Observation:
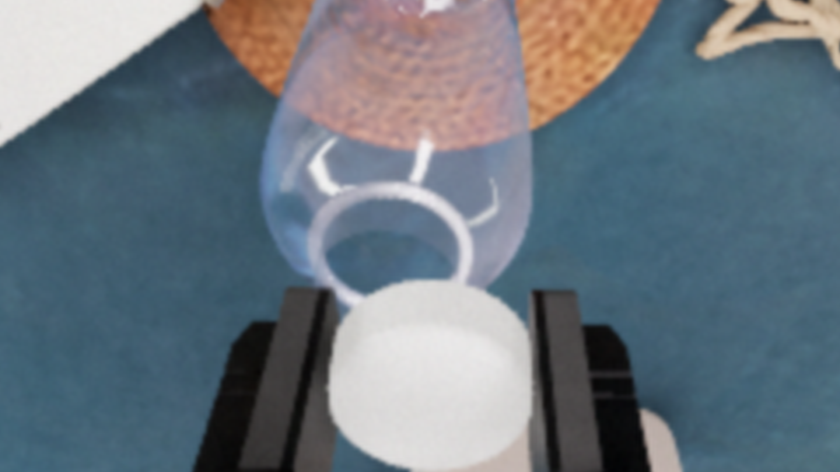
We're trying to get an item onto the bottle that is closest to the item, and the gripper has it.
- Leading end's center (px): (433, 357)
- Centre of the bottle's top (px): (390, 255)
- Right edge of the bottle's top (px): (474, 262)
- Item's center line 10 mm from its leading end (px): (431, 402)
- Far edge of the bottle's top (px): (387, 317)
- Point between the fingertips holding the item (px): (432, 359)
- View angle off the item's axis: 42.5°
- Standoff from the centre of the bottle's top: 28.4 mm
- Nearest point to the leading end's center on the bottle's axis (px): (379, 365)
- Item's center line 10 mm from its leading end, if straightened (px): (431, 404)
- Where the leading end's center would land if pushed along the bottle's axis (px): (438, 247)
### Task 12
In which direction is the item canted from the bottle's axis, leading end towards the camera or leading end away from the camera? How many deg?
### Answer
2.4° away
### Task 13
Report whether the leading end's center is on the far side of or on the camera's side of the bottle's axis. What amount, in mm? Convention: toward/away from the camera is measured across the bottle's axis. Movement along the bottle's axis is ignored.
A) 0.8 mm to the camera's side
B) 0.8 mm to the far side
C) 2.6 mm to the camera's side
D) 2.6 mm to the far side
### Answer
C
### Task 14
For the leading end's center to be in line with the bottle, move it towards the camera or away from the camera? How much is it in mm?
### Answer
2.6 mm away
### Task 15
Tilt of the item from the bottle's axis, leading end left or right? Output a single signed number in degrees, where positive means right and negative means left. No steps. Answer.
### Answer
0.4
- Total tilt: 2.5°
